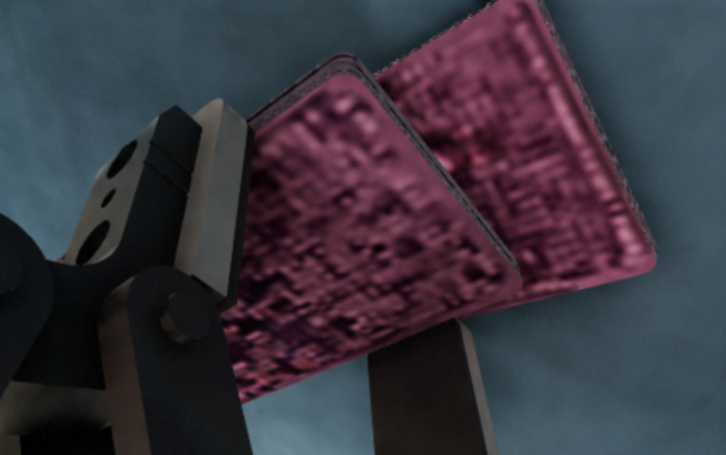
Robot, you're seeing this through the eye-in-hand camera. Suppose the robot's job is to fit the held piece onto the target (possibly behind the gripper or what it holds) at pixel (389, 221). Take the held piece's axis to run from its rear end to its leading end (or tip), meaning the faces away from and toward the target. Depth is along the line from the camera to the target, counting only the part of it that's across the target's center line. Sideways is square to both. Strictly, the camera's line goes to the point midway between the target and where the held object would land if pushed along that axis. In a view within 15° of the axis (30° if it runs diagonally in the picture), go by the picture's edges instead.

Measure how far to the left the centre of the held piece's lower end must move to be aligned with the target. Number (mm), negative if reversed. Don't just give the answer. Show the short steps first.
Leading end at (253, 279), target at (389, 221)
Gap along the axis ≈ 29.3 mm
Pushed straight on, it lands at (311, 215)
Its miss has a component of 65.7 px to the left
Scale that way ≈ 4.21 px/mm
Offset = 65.7 / 4.21 = 15.6 mm
Answer: -15.6
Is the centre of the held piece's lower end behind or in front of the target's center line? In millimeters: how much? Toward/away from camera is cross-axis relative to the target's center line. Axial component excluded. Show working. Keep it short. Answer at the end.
Leading end at (253, 279), target at (389, 221)
Gap along the axis ≈ 29.3 mm
Pushed straight on, it lands at (311, 215)
Its miss has a component of 42.7 px away from the viewer
Scale that way ≈ 3.46 px/mm
Offset = 42.7 / 3.46 = 12.3 mm
Answer: 12.3 mm behind
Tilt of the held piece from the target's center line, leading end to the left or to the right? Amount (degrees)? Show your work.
Leading end at (253, 279)
10 mm back along its center line: (250, 317)
If it were straight, that would be at (229, 307)
The difference has a component of 22.8 px to the right
At about 5.04 px/mm, that's 22.8 / 5.04 = 4.5 mm
Its rear end leans asin(4.5 / 10) = 27° that way, so its leading end points to the left
Answer: 27° left
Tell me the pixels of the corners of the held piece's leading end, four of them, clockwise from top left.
(12, 291), (346, 43), (521, 266), (206, 401)
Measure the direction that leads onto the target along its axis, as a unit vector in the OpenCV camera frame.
[0.45, -0.54, 0.71]
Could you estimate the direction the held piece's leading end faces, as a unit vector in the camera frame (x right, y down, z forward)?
[0.04, -0.75, 0.65]
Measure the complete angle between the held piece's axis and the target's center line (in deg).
27
